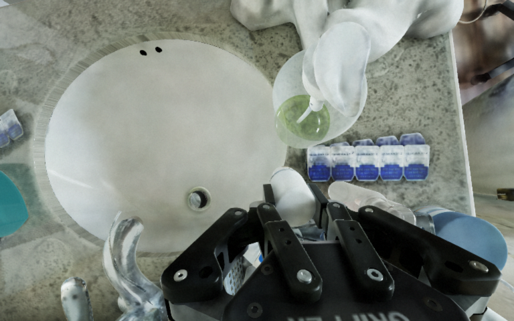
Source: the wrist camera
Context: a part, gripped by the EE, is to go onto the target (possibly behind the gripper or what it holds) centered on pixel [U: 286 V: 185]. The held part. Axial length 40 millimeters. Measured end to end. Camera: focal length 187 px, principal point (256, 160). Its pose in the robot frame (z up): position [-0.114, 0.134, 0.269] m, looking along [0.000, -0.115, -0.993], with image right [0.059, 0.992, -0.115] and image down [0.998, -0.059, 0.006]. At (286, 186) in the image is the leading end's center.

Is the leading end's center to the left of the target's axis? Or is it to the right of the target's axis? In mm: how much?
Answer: 0.0 mm

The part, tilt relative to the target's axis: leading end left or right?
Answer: Left

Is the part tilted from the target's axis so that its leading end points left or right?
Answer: Left

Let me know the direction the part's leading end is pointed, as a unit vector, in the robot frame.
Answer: [-0.30, -0.10, -0.95]

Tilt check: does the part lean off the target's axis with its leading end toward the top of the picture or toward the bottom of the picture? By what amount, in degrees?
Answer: Up, 17°

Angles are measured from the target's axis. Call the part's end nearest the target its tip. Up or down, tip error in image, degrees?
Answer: Up 17°

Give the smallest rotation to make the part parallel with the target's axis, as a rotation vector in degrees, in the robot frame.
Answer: [6, -17, 0]

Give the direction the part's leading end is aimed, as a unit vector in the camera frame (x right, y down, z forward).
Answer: [-0.01, -0.30, 0.96]

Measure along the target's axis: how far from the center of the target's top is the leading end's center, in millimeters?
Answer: Hard to tell from nearly end-on: probably 0 to 19 mm. A side view would help.

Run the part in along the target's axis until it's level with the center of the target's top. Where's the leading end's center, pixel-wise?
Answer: (286, 185)

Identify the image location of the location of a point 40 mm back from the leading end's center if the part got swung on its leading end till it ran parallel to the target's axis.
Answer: (288, 194)
